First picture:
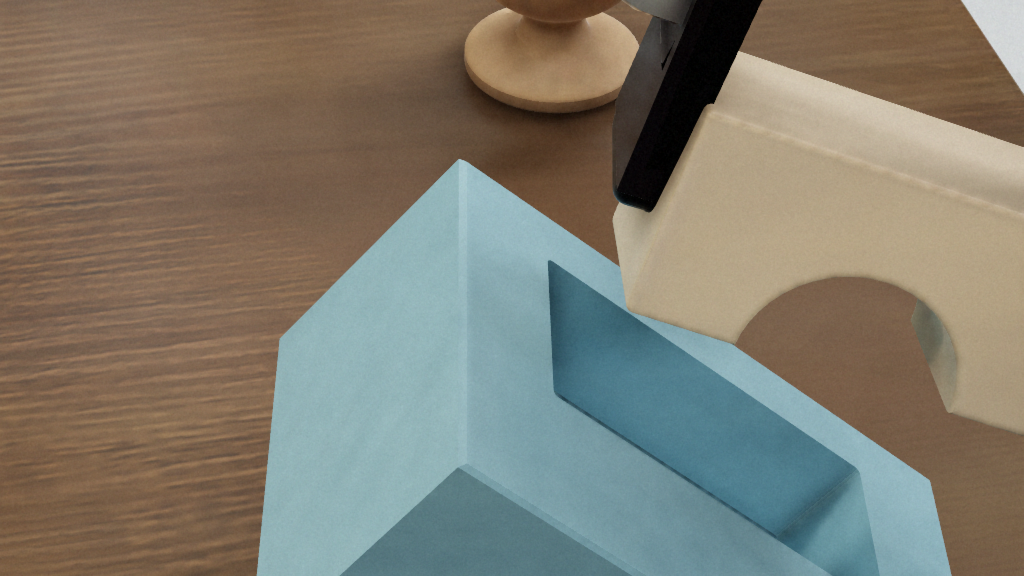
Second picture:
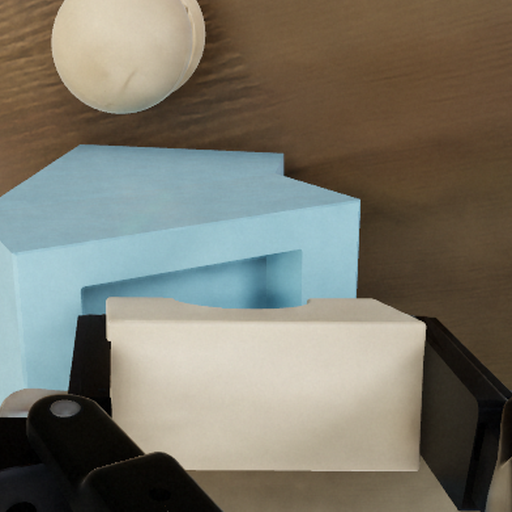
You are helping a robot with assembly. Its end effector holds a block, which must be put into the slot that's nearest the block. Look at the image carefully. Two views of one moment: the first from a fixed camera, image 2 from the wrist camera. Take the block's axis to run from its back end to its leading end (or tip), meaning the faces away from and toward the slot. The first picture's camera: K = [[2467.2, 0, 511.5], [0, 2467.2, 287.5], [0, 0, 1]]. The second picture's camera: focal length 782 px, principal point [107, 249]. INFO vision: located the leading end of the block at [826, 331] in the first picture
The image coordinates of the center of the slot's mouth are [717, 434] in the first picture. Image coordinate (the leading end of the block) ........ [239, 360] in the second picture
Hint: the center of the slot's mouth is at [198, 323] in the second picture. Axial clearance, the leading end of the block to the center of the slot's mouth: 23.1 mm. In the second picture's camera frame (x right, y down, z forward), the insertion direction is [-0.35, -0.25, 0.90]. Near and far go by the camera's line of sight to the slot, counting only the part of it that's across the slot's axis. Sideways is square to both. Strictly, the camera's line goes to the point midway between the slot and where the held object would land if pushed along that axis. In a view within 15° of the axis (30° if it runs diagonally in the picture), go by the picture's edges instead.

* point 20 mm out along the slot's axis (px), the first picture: [817, 348]
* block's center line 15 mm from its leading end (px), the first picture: [870, 236]
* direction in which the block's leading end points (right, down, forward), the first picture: [-0.34, 0.86, 0.39]
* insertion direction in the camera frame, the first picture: [-0.65, 0.62, 0.45]
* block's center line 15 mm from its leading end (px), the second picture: [251, 378]
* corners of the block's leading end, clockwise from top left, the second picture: [106, 296], [374, 297], [369, 424], [105, 423]
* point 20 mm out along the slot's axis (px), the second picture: [237, 352]
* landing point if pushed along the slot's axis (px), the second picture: [193, 326]
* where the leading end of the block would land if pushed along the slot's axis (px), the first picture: [710, 432]
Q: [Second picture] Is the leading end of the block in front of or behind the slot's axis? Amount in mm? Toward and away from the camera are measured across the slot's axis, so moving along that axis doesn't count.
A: 0.6 mm in front
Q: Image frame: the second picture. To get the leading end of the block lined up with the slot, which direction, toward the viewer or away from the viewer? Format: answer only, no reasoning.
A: away
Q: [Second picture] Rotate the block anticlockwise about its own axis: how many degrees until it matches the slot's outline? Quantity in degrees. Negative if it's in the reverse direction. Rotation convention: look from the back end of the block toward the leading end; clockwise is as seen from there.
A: 5
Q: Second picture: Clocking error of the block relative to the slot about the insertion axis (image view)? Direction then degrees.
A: CW 5 deg
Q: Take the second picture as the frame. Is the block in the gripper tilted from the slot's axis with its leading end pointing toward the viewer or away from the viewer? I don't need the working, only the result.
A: away
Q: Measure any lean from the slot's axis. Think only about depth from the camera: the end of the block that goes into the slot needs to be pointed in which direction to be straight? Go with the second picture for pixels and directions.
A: Toward the camera
